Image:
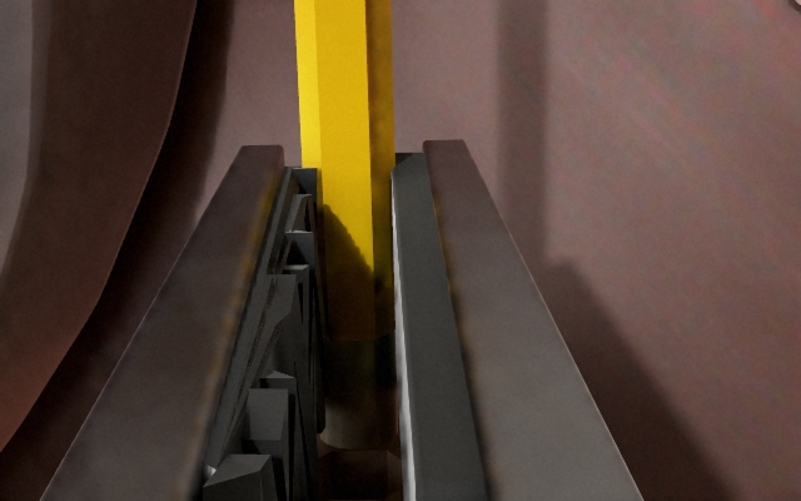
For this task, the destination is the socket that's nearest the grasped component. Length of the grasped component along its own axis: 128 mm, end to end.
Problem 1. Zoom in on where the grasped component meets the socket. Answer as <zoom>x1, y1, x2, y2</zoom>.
<zoom>140, 21, 620, 501</zoom>
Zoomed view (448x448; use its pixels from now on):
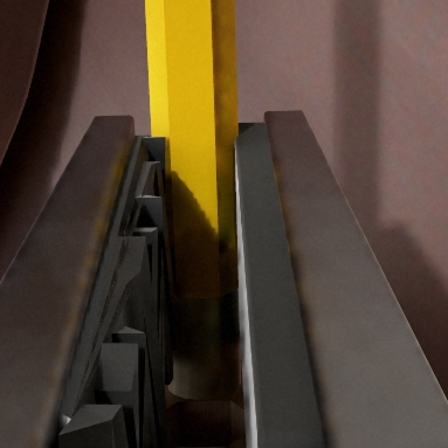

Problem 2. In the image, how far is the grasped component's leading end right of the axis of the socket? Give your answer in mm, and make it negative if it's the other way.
0

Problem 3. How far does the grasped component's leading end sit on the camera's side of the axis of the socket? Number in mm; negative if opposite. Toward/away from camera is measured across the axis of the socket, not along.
-4

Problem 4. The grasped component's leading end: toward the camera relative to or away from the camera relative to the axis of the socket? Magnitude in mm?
4 mm away

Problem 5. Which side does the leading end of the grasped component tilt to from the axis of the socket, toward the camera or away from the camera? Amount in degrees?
1° toward

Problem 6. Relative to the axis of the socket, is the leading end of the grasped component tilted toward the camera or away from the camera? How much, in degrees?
1° toward

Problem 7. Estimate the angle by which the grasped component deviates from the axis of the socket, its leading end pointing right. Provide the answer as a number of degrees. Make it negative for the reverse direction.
0

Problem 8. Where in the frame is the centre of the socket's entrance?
(201, 422)

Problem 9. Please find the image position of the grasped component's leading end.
(204, 384)

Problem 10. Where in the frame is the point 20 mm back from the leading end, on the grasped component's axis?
(196, 183)

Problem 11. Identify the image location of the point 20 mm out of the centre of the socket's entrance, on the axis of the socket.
(195, 214)

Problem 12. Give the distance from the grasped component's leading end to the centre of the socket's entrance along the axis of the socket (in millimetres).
2

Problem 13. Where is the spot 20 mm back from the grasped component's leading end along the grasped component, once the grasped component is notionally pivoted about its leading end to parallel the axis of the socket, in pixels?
(198, 184)

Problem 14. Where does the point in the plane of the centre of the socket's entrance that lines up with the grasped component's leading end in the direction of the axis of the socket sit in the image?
(205, 402)
